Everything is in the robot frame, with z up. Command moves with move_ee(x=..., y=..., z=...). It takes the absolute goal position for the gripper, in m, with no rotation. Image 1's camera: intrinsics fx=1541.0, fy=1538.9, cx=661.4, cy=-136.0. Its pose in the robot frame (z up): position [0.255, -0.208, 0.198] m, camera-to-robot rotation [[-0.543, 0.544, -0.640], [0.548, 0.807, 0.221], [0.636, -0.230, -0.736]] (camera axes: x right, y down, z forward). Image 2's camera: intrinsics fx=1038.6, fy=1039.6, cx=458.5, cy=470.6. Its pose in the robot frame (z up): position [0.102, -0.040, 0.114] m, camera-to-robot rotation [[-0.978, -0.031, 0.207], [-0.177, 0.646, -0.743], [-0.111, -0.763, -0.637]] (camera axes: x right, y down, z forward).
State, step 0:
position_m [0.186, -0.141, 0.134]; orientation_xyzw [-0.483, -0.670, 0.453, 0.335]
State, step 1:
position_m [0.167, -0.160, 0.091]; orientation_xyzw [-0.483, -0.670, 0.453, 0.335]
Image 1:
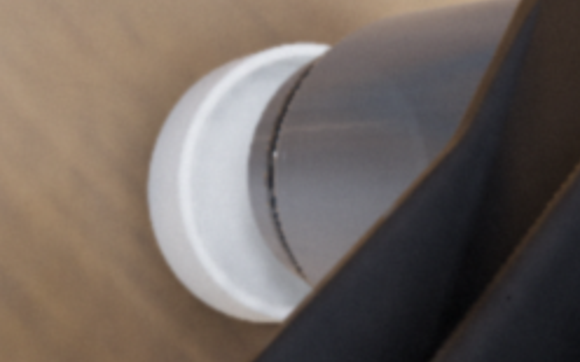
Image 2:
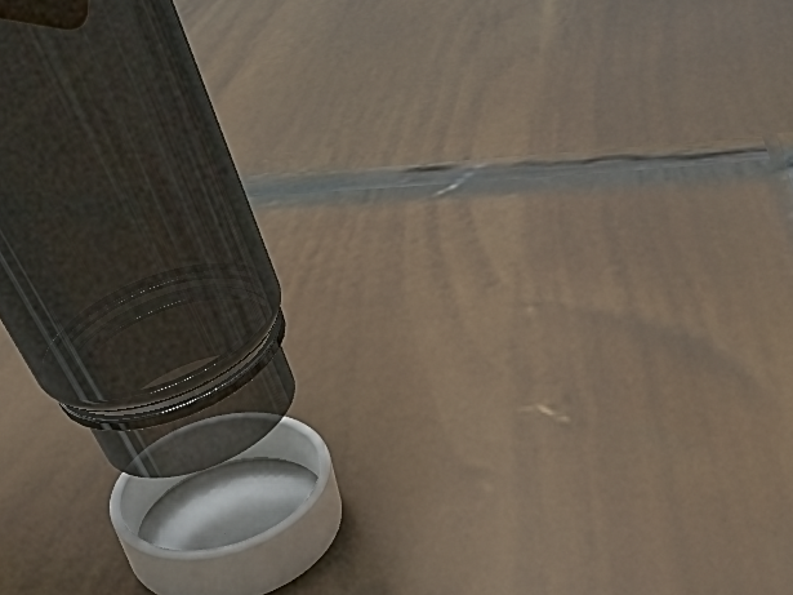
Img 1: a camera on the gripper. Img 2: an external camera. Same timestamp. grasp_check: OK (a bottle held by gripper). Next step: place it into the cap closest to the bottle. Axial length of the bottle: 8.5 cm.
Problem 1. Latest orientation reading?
[-0.483, -0.670, 0.453, 0.335]
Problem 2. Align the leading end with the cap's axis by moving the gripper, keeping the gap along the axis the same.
move_ee(x=0.167, y=-0.160, z=0.091)
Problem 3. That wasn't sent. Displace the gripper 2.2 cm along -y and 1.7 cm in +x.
move_ee(x=0.184, y=-0.182, z=0.091)
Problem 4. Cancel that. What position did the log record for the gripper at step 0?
[0.186, -0.141, 0.134]
